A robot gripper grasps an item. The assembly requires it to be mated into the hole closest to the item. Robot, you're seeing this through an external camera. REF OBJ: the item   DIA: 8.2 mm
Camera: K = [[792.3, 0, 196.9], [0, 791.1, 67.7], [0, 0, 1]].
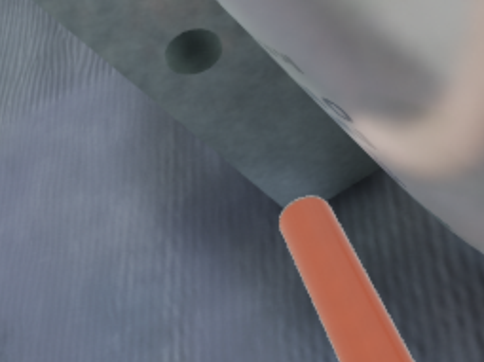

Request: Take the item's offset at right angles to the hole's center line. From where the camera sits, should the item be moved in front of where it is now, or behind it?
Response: in front
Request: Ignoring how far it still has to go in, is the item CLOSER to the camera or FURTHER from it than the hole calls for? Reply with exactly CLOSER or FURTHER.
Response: FURTHER
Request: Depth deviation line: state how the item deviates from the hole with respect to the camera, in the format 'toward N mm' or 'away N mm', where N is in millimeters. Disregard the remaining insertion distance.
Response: away 6.3 mm
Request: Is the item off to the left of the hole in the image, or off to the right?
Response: It's off to the right.
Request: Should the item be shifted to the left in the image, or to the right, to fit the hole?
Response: It should be shifted to the left.
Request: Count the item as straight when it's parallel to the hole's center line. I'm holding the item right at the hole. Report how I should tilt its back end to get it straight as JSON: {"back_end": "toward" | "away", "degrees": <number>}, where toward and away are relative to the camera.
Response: {"back_end": "away", "degrees": 9}
